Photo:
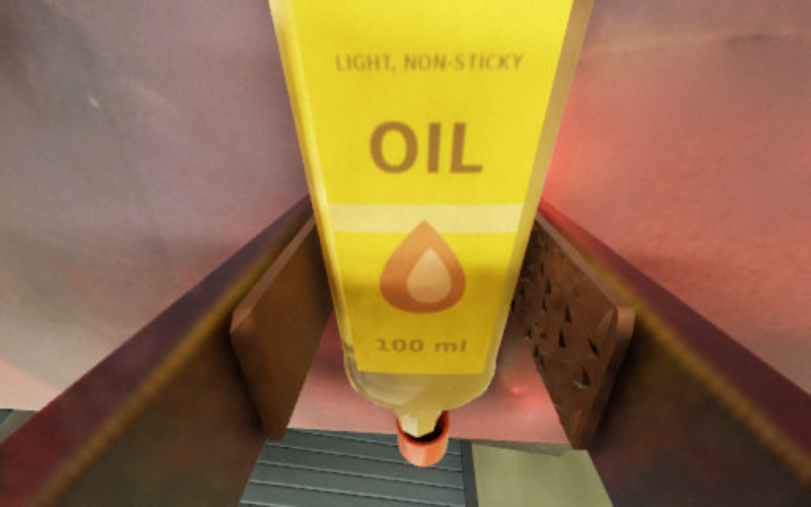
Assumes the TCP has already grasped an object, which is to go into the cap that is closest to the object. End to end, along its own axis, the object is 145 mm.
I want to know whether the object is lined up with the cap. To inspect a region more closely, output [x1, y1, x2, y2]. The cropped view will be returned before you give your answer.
[350, 320, 510, 480]
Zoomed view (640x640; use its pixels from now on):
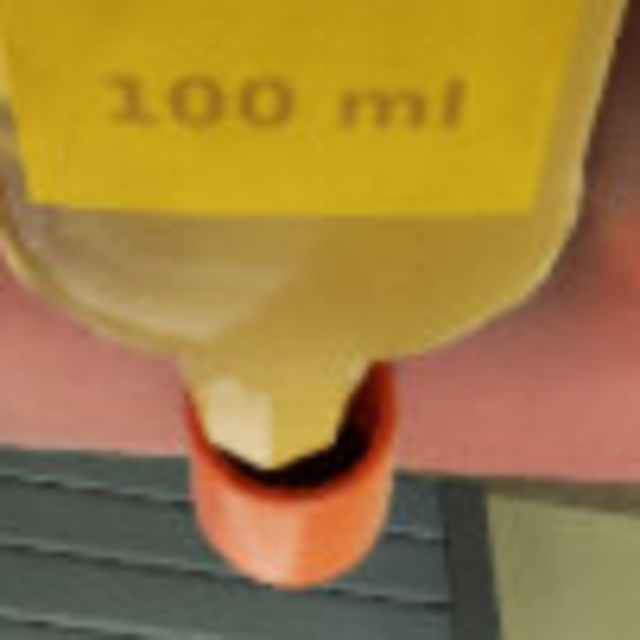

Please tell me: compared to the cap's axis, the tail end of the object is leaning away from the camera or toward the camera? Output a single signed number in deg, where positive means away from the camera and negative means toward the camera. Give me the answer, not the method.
0

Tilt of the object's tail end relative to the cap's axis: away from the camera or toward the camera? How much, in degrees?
0°

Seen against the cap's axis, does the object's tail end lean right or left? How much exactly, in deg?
1° right

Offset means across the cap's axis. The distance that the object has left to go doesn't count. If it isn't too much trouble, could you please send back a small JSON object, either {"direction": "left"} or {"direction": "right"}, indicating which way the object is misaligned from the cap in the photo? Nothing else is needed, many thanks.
{"direction": "left"}

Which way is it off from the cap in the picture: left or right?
Left

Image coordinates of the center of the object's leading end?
(269, 380)

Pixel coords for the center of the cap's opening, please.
(291, 395)

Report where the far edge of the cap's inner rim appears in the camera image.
(290, 307)

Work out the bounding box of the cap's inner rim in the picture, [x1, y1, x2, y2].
[201, 309, 381, 490]

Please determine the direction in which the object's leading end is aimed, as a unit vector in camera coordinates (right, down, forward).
[0.01, 0.77, 0.63]

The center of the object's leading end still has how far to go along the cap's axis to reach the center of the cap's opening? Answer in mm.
2.7 mm

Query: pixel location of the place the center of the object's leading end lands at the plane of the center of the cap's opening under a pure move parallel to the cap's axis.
(269, 393)
